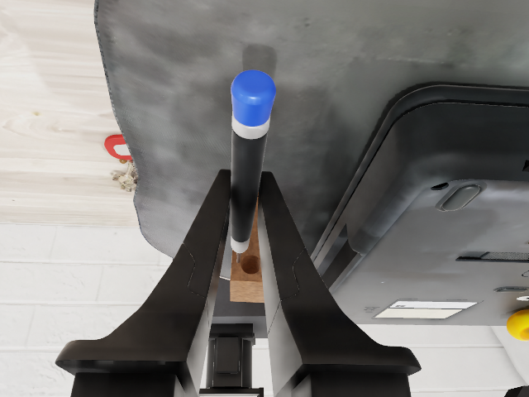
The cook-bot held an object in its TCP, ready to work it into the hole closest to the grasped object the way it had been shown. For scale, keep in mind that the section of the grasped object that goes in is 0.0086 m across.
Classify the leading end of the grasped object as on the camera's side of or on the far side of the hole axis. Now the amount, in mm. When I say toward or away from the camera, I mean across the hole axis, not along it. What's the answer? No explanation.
camera's side, 0.4 mm

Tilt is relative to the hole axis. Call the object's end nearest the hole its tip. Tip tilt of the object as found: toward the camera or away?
As found, the tip is tilted 5° toward the camera.

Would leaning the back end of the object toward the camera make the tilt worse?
No

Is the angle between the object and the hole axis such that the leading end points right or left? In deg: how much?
left, 1°
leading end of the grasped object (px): (238, 263)
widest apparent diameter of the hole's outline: 20 px
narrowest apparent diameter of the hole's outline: 19 px
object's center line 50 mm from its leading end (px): (243, 208)
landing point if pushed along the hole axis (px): (238, 264)
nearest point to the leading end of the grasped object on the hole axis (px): (251, 263)
